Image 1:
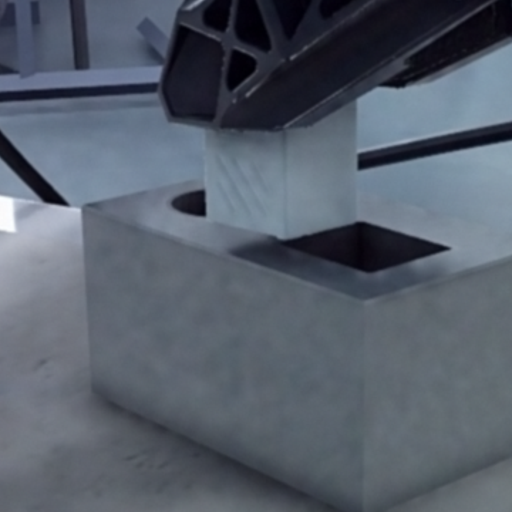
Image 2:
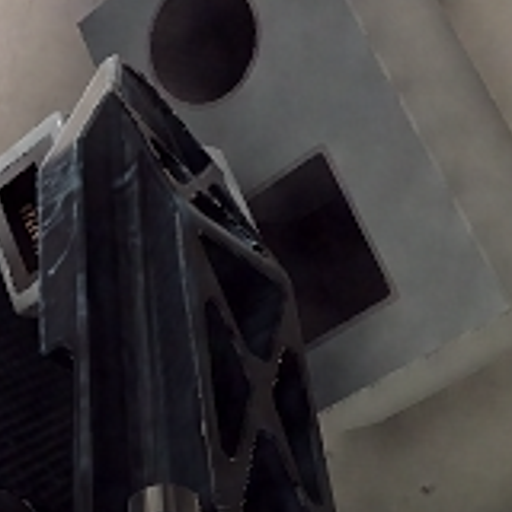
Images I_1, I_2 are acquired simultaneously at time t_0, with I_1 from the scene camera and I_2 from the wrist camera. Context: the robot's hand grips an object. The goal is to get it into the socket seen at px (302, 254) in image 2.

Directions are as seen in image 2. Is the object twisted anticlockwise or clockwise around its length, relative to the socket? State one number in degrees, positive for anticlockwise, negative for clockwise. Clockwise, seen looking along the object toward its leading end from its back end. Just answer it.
2

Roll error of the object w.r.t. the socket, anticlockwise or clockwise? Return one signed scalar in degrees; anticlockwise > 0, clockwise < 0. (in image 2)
2

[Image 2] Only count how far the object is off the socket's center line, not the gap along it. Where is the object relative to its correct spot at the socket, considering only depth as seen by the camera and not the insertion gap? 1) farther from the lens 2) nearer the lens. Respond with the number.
1

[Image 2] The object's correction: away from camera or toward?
Toward the camera.

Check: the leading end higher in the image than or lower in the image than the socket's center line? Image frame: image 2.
higher

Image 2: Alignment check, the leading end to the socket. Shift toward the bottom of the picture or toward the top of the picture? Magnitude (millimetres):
2 mm down

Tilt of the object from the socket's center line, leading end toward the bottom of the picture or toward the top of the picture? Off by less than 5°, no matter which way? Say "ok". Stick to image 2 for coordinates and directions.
ok
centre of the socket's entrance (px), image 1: (364, 245)
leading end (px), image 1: (281, 222)
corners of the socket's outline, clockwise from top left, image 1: (276, 243), (360, 220), (454, 248), (369, 273)
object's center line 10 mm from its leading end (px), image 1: (280, 162)
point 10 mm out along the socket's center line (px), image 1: (365, 186)
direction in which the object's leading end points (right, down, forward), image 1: [0.02, 0.95, 0.31]
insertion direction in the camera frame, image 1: [0.01, 0.93, 0.37]
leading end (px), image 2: (205, 235)
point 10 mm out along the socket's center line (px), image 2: (262, 254)
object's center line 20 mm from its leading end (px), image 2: (115, 223)
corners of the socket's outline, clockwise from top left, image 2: (220, 219), (321, 150), (392, 294), (282, 358)
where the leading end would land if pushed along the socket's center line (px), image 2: (222, 236)
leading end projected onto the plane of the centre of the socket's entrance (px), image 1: (282, 247)
